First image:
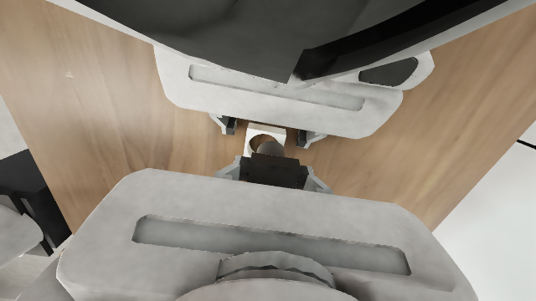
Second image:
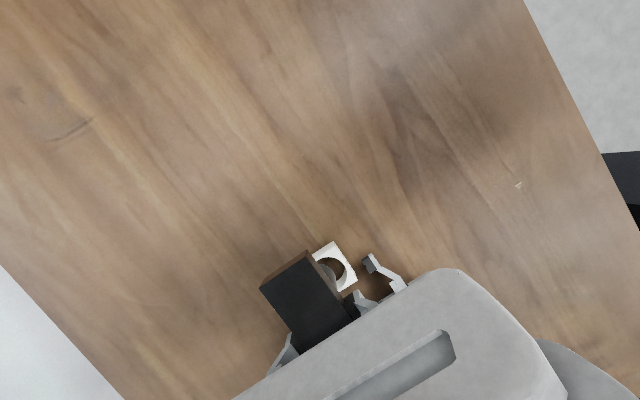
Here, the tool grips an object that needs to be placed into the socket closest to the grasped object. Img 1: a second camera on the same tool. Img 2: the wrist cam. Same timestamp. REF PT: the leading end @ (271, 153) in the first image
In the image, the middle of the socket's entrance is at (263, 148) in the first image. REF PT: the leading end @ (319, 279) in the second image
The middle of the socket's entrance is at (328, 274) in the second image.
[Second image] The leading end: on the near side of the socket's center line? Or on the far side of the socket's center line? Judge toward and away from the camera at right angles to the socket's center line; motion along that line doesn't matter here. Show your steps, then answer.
The second image: leading end at (319, 279), socket at (328, 274)
The first image: leading end at (271, 153), socket at (263, 148)
Let g be the gap along the axis, d the offset away from the second image's camera, and s the offset to the right in the second image
s ≈ -10.1 mm
In the second image it looks 3.9 mm out along the axis: 0.45 g + 0.89 d + 0.04 s = 3.9
In the first image it looks 4.5 mm out along the axis: 0.48 g - 0.72 d - 0.51 s = 4.5
Solving: g = 3.4 mm, d = 3.1 mm
Answer: Far side

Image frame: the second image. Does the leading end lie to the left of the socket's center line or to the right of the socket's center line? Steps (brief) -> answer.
Leading end at (319, 279), socket at (328, 274)
Gap along the axis ≈ 3.3 mm
Pushed straight in, it lands at (319, 278)
Its miss has a component of 9.2 px left
Scale that way ≈ 0.91 px/mm
Offset = 9.2 / 0.91 = 10.1 mm
Answer: Left

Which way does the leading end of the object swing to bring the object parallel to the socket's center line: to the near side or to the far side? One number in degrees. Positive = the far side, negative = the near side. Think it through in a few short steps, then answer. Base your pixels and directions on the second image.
Leading end at (319, 279)
50 mm back along its center line: (318, 307)
If it were straight, that would be at (319, 308)
The difference has a component of 0.7 px to the near side
At about 1.09 px/mm, that's 0.7 / 1.09 = 0.6 mm
Its tail end leans asin(0.6 / 50) = 1° that way, so its leading end points to the far side
Answer: -1
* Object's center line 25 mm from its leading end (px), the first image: (270, 164)
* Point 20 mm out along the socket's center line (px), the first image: (262, 157)
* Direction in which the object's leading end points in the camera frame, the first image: [0.03, -0.50, 0.86]
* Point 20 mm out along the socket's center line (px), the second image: (329, 284)
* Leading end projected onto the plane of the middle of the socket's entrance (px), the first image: (271, 152)
